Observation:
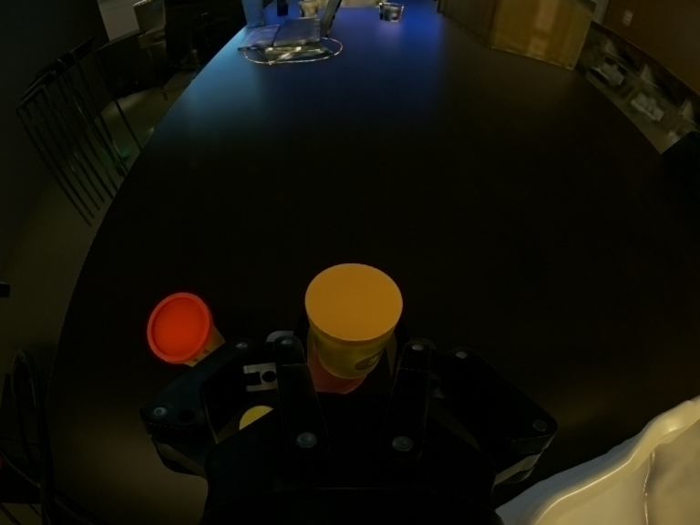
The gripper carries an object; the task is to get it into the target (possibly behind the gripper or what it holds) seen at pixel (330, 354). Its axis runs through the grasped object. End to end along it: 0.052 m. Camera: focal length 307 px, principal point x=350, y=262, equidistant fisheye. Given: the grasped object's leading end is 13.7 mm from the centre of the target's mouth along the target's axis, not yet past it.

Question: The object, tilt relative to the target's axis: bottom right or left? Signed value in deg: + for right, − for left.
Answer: -3

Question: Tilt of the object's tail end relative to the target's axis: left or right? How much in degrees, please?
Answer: Right, 3 degrees

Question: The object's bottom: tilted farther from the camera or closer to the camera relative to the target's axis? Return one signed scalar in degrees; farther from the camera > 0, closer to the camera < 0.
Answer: -12

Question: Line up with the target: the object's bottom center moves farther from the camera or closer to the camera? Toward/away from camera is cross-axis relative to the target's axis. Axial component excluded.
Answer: Farther

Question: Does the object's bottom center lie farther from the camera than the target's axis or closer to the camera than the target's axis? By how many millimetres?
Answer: Closer, 2.8 mm

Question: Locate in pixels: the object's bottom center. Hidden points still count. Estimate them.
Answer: x=349, y=351

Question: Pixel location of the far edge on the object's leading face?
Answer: x=346, y=325

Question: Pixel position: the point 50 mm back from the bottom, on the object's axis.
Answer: x=353, y=301

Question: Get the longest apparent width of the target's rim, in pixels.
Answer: 70 px

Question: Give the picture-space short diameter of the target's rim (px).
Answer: 66 px

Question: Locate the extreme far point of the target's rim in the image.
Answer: x=328, y=321

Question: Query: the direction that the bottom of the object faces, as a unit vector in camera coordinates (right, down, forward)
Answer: [-0.05, 0.70, 0.71]

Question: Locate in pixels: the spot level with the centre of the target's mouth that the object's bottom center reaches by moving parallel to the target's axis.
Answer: x=348, y=356

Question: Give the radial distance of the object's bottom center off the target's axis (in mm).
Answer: 12.1 mm
